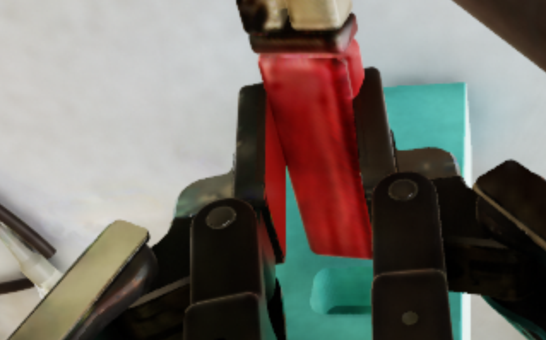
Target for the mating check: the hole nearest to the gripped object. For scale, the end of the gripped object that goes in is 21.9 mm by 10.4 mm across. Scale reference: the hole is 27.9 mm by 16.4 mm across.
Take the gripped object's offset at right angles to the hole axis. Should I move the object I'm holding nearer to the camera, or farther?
I should move it nearer.
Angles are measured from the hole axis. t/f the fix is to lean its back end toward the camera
true
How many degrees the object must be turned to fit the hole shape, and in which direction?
10° counterclockwise
